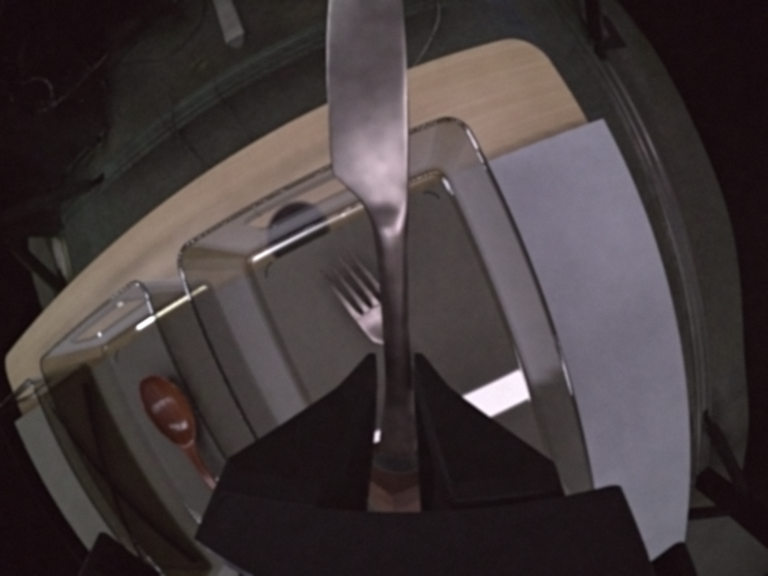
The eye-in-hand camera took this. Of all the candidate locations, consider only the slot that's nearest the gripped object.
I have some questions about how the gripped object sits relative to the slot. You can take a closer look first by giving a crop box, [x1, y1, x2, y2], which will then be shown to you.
[350, 390, 460, 500]
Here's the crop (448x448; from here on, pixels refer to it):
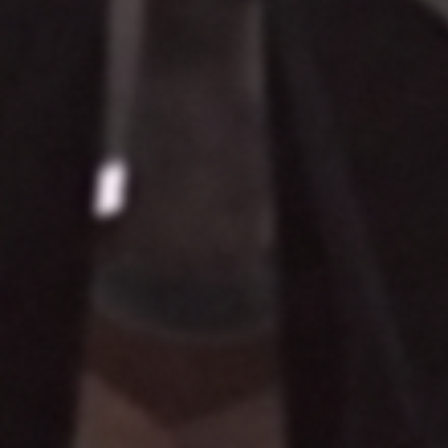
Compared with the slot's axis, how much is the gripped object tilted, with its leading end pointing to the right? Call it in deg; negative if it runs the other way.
-1
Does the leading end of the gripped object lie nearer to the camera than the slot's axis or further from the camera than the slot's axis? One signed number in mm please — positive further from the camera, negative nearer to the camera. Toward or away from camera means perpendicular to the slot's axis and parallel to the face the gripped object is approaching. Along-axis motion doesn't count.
3
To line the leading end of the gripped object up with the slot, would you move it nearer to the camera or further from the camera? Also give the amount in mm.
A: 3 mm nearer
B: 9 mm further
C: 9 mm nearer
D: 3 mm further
A
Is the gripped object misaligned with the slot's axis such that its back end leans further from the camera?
yes
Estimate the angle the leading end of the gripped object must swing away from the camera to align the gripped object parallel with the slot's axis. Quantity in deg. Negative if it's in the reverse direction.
5
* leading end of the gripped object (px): x=192, y=275
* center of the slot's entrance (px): x=190, y=296
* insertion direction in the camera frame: [0.07, 0.81, 0.59]
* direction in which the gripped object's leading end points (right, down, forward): [0.05, 0.86, 0.51]
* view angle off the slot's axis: 25°
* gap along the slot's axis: 0 mm
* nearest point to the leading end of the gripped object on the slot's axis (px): x=190, y=295
